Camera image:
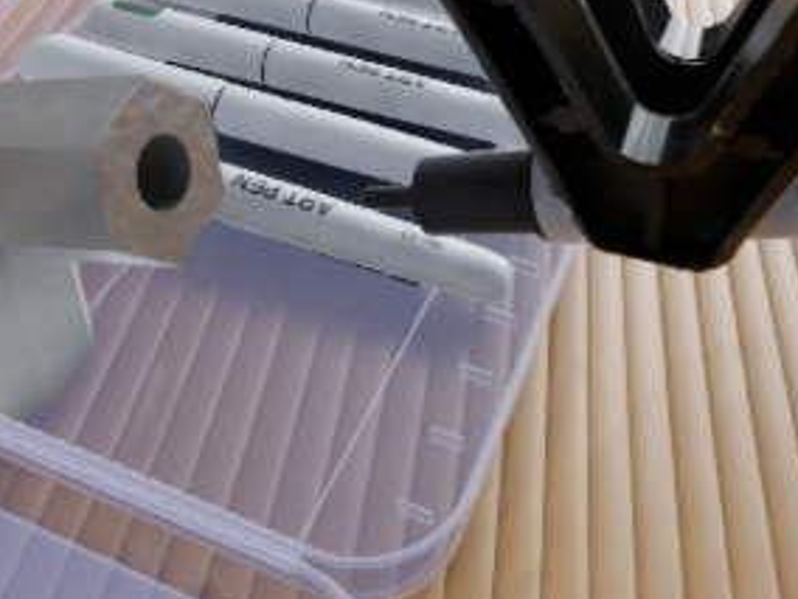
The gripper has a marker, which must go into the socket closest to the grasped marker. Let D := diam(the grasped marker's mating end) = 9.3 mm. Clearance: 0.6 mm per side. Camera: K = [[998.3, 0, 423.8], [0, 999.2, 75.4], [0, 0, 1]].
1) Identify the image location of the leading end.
[363, 198]

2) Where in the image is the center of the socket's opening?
[164, 172]

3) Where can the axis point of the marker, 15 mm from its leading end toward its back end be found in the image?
[475, 192]

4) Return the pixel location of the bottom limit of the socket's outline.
[162, 212]

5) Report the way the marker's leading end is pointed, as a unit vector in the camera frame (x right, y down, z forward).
[-0.86, 0.11, 0.51]

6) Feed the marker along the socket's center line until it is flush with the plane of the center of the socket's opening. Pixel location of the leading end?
[158, 193]

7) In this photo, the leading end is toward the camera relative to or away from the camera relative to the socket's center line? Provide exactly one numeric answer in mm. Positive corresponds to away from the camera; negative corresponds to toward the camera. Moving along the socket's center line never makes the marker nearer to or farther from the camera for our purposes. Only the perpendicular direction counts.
-1.0

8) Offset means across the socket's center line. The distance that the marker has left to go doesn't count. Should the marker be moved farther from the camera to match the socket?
Yes

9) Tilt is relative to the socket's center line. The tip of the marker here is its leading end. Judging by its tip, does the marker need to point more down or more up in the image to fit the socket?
up

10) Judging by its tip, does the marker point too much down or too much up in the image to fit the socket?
down

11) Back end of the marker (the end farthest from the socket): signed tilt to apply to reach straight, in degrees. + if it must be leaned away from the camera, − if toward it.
3.2°

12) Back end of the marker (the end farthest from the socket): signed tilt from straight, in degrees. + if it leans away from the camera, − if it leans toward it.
-3.2°
